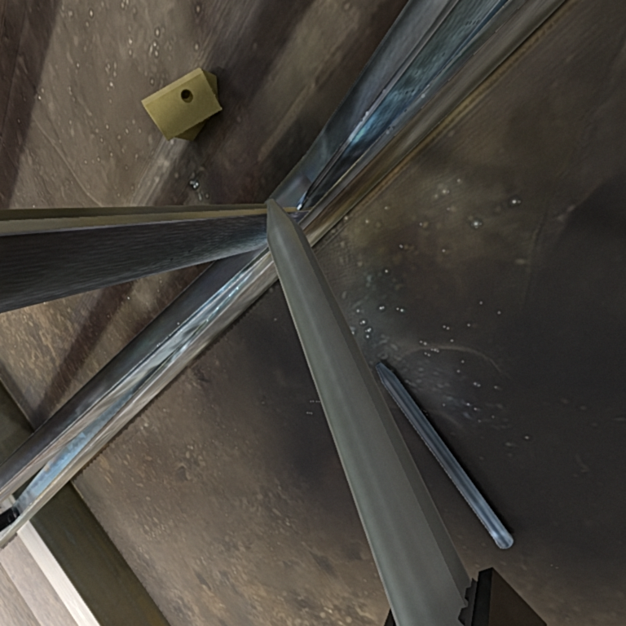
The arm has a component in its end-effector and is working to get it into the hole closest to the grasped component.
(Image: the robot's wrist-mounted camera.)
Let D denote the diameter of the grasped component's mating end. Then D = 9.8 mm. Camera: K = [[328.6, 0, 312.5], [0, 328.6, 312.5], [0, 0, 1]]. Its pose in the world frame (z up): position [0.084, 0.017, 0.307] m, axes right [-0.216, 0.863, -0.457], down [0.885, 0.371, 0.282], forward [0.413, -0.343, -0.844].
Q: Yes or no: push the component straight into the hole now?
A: No. Swing the component's back end 9° right, pivoting on its leading end. Then guide it straight in.

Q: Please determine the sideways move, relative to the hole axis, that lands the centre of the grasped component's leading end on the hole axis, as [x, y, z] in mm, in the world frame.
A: [-0.1, -0.2, 0.4]

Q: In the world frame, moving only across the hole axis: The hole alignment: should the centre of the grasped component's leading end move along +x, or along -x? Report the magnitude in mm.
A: -x, 0.1 mm
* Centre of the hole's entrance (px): (186, 96)
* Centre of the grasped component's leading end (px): (270, 201)
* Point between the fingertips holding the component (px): (458, 614)
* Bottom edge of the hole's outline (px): (188, 102)
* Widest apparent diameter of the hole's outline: 14 px
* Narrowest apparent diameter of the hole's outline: 12 px
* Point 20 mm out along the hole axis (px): (191, 101)
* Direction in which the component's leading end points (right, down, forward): [-0.29, -0.72, 0.64]
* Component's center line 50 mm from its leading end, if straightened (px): (310, 252)
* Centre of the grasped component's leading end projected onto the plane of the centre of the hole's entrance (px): (187, 96)
